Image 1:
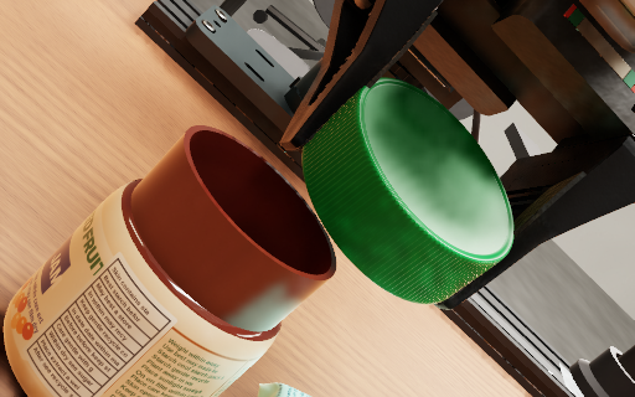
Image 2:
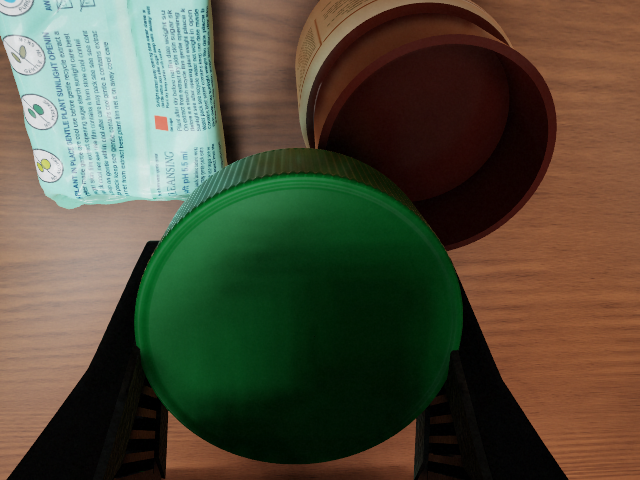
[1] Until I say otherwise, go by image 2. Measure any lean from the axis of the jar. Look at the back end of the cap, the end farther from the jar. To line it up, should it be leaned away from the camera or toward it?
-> Away
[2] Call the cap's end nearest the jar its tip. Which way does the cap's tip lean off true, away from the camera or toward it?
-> Away
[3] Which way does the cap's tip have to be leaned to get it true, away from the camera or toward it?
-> Toward
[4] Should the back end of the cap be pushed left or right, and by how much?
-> Left, 4°
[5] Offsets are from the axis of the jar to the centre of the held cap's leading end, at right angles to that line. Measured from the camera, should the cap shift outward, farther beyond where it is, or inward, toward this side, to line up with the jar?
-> Inward
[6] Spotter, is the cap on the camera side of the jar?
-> No
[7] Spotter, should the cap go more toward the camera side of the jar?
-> Yes
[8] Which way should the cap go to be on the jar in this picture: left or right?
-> right
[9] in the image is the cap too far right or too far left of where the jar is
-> too far left
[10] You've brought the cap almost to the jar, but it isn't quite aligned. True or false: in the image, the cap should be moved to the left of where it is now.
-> False
